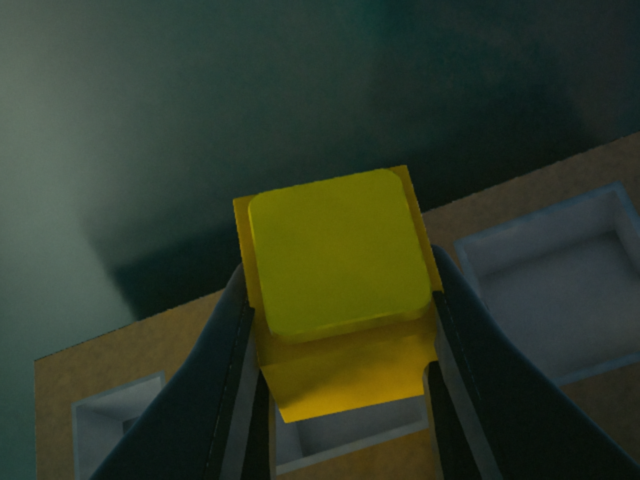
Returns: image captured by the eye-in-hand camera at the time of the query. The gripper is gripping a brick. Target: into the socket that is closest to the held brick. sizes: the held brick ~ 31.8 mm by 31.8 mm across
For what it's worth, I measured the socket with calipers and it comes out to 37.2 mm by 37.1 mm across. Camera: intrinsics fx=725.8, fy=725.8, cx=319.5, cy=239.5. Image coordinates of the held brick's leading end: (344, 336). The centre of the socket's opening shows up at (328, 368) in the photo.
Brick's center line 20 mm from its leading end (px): (341, 301)
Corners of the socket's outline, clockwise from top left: (247, 324), (380, 275), (422, 419), (273, 467)
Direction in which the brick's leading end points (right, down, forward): [0.06, 0.45, 0.89]
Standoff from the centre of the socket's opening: 19.1 mm
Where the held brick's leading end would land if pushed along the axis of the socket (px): (370, 359)
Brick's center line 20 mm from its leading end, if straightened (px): (312, 306)
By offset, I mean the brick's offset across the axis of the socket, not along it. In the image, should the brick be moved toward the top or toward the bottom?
Bottom
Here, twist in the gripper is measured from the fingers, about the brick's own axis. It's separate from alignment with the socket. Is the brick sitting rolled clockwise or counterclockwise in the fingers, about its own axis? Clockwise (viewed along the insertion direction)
Counterclockwise
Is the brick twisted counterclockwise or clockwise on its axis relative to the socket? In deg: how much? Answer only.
2 degrees clockwise
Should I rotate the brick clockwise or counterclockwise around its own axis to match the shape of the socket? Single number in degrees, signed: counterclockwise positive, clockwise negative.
+2
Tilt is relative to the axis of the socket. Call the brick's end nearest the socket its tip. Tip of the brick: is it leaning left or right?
Left.
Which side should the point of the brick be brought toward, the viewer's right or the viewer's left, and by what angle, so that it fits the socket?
The viewer's right, 17°
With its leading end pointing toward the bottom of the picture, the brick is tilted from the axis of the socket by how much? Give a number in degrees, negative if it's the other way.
+2
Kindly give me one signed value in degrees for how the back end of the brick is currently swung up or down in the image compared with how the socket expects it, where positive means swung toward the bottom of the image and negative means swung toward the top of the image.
-2°
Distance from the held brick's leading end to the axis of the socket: 10.6 mm
